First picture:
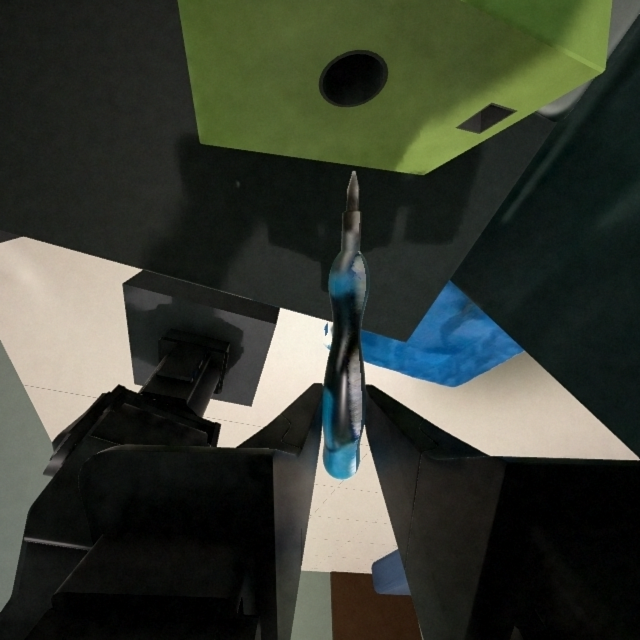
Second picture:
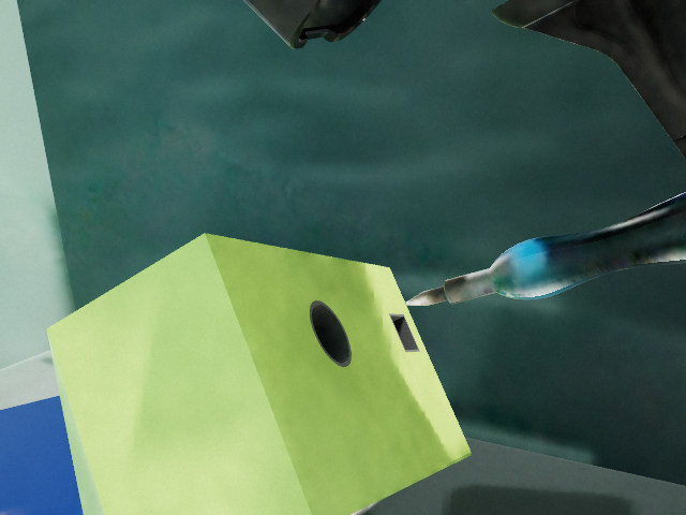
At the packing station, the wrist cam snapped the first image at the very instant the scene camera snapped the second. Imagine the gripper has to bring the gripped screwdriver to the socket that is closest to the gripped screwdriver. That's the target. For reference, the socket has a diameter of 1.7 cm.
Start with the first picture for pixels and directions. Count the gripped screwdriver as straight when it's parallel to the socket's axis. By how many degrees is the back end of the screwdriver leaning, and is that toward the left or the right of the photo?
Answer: 5°, toward the left.
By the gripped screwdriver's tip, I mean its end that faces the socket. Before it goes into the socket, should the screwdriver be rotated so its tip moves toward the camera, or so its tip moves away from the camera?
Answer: It should be rotated so its tip moves away from the camera.
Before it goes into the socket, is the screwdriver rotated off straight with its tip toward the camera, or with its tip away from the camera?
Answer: It's rotated with its tip toward the camera.
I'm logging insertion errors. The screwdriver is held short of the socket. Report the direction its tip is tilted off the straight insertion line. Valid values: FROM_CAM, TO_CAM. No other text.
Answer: TO_CAM
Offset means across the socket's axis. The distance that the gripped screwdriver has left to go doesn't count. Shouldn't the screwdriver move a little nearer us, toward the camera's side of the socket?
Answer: Yes
